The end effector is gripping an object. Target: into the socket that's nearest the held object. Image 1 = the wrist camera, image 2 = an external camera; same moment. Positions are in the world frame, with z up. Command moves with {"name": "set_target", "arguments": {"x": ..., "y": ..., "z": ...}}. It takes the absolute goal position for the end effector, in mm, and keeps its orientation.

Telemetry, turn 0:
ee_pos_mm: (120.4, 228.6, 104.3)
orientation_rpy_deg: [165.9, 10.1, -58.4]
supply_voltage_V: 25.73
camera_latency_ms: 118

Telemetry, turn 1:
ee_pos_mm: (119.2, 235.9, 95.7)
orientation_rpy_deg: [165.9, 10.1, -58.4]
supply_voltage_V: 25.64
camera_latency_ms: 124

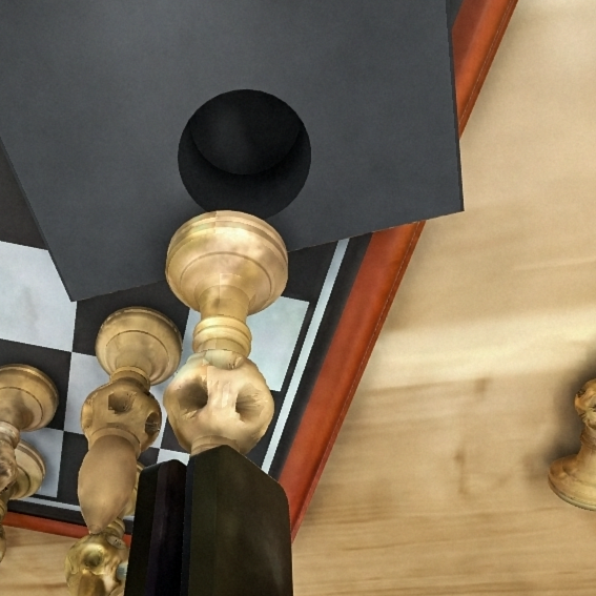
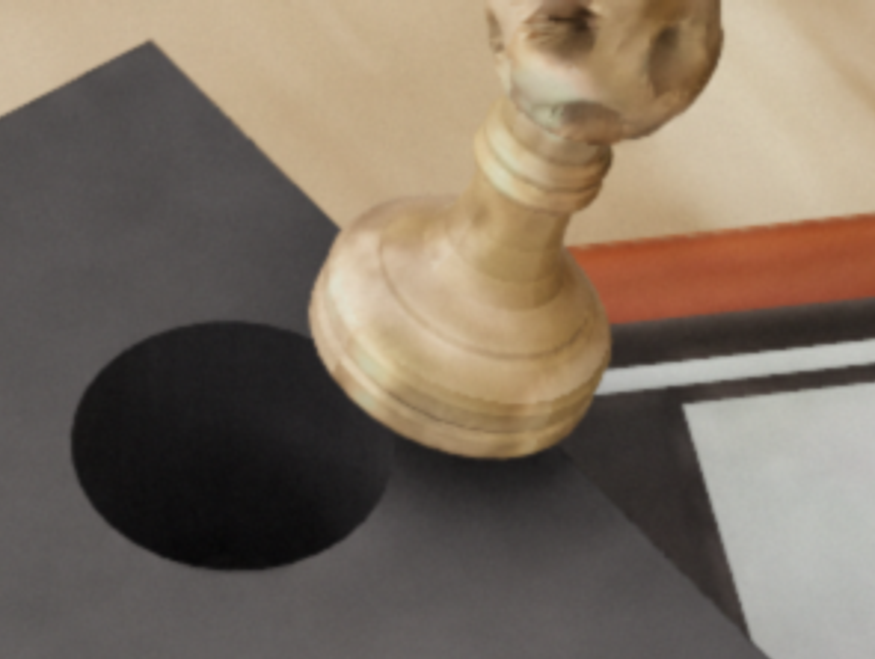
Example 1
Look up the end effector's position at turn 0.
(120.4, 228.6, 104.3)
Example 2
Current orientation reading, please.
[165.9, 10.1, -58.4]
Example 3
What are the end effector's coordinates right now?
(119.2, 235.9, 95.7)
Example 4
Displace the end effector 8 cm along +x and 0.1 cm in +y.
{"name": "set_target", "arguments": {"x": 199.2, "y": 236.9, "z": 95.7}}
